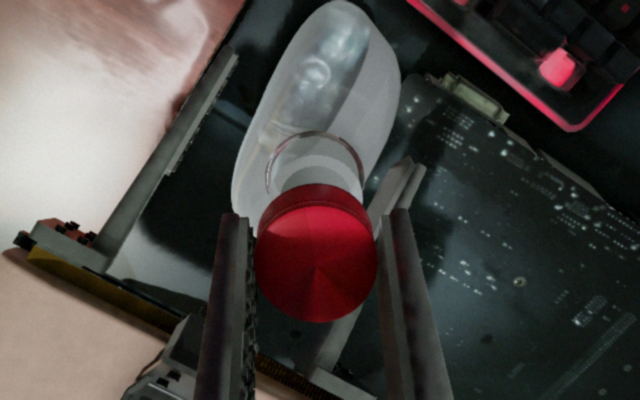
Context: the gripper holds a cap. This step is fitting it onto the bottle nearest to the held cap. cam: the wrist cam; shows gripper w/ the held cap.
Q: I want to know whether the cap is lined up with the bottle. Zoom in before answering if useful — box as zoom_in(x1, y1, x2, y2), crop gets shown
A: zoom_in(210, 110, 480, 380)
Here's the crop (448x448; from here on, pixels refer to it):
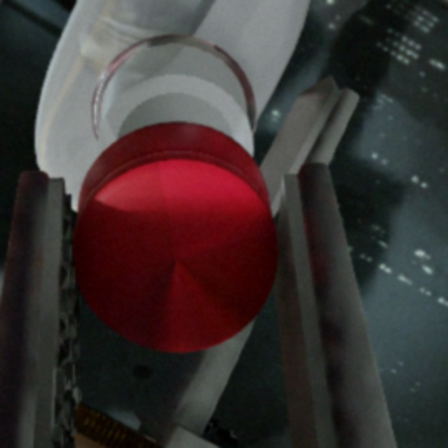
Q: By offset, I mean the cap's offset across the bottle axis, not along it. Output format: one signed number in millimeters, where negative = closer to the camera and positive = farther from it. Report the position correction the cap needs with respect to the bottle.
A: -8
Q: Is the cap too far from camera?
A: Yes
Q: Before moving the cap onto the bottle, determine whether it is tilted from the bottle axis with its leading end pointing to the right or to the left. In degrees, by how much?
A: 0 deg
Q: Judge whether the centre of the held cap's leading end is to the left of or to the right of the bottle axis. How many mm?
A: 0 mm
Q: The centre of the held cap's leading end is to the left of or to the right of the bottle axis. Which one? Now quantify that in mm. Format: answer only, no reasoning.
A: 0 mm
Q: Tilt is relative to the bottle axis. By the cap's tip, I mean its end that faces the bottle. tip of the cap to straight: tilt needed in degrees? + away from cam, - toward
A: -3°
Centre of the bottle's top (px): (175,149)
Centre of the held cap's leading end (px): (175,214)
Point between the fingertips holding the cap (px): (174,226)
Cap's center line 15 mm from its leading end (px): (176,252)
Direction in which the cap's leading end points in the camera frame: [-0.02, -0.30, 0.95]
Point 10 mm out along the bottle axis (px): (176,173)
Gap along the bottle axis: 7 mm
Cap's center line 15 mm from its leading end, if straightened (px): (176,257)
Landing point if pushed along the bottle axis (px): (174,198)
